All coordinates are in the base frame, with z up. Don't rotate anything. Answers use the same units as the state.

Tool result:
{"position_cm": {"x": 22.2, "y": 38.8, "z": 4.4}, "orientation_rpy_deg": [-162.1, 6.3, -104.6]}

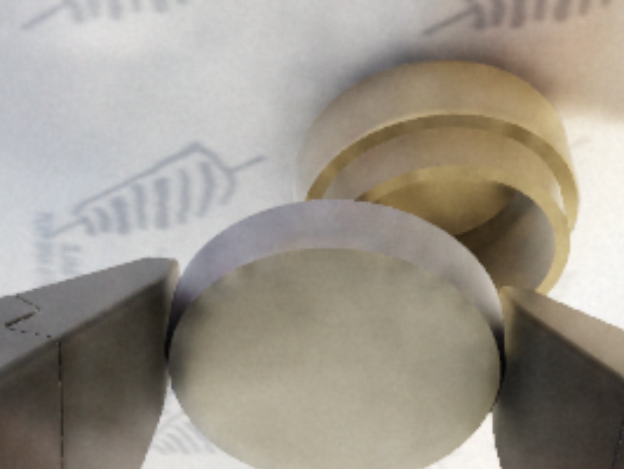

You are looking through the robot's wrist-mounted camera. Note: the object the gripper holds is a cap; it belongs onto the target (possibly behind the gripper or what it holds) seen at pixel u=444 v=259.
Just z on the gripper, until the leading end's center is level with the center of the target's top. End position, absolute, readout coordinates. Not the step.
{"x": 22.2, "y": 38.8, "z": 2.5}
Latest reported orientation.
[-162.1, 6.3, -104.6]
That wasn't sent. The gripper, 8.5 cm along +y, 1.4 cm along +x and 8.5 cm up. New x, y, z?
{"x": 23.6, "y": 47.3, "z": 12.9}
